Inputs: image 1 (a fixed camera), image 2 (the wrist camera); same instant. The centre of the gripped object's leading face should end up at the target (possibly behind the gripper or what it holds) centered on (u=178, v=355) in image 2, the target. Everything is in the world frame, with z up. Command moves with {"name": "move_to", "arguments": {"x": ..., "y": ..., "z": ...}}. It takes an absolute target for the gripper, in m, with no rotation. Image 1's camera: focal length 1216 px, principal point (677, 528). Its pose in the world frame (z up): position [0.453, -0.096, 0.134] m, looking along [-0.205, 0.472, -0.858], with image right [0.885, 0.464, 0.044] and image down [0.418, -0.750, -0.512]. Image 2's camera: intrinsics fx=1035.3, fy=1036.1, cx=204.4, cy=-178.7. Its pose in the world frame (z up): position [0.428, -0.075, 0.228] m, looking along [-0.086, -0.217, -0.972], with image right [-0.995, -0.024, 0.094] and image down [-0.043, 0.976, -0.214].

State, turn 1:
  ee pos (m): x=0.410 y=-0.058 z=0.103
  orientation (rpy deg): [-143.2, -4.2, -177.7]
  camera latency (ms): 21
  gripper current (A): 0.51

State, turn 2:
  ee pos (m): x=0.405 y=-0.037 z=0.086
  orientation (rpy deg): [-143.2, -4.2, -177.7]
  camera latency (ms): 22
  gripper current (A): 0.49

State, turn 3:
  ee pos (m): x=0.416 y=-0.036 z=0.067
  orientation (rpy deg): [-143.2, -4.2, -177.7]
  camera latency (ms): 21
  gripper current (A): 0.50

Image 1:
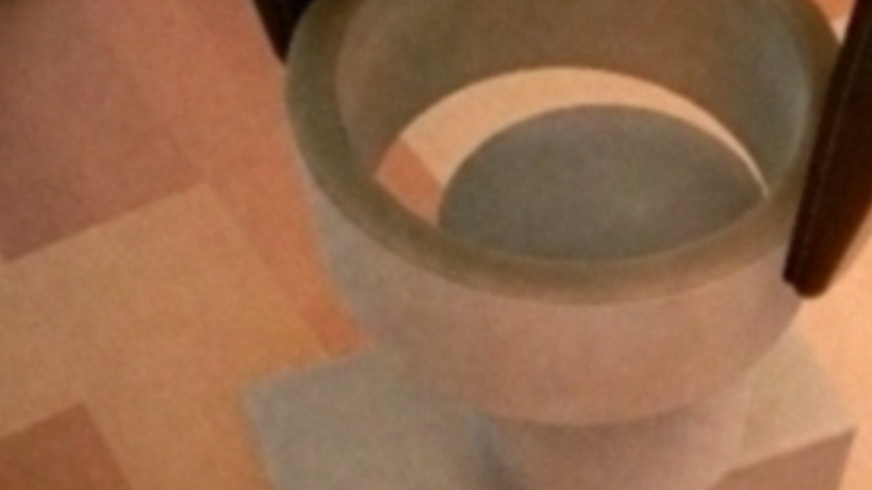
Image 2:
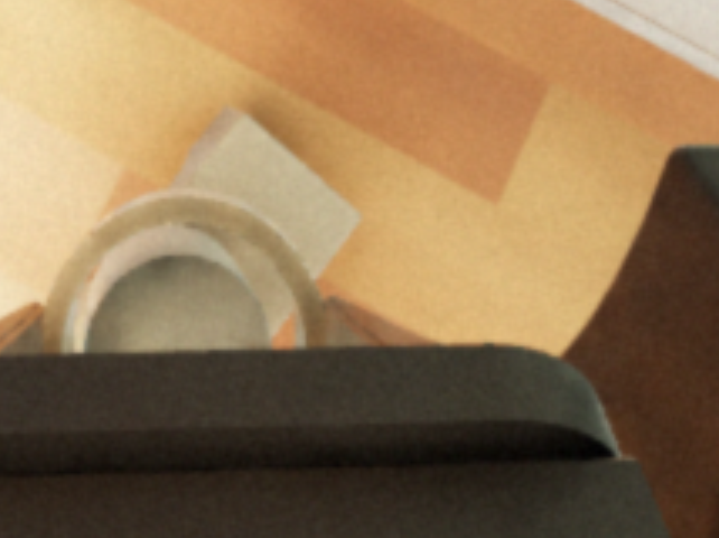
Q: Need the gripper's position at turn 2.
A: x=0.405 y=-0.037 z=0.086
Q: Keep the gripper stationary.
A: {"name": "move_to", "arguments": {"x": 0.416, "y": -0.036, "z": 0.067}}
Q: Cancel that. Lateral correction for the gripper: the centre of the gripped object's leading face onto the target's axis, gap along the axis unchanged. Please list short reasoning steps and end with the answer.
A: Now at x=0.416 y=-0.036 z=0.067
Move by x=0.001 y=0.004 z=0.000
x: 0.416 + 0.001 = 0.417
y: -0.036 + 0.004 = -0.032
z: 0.067 + 0.000 = 0.067
Answer: {"name": "move_to", "arguments": {"x": 0.417, "y": -0.032, "z": 0.067}}
